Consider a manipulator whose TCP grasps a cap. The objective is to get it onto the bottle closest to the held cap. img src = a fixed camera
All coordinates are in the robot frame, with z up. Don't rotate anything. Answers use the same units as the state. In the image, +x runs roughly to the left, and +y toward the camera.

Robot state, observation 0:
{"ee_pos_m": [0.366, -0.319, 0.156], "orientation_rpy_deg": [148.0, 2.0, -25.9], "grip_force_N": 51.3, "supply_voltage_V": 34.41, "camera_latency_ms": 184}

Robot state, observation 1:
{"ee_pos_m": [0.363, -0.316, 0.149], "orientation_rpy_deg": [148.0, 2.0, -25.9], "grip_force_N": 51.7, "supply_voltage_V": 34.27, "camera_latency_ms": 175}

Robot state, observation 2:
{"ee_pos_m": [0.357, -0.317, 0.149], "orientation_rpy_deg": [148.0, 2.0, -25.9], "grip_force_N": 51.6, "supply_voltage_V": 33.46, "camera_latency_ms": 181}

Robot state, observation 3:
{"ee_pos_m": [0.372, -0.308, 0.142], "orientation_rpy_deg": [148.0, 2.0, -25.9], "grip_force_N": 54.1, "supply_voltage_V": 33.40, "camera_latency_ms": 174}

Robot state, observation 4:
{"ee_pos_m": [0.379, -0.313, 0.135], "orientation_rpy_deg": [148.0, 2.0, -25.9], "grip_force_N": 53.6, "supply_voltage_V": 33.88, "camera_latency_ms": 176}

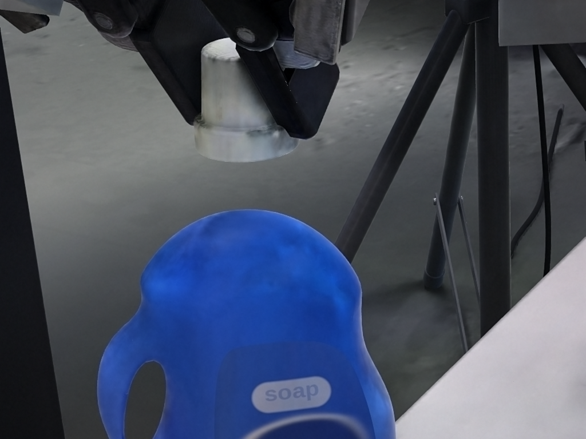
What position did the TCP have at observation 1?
[0.363, -0.316, 0.149]
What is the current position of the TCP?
[0.379, -0.313, 0.135]
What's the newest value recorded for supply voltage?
33.88 V
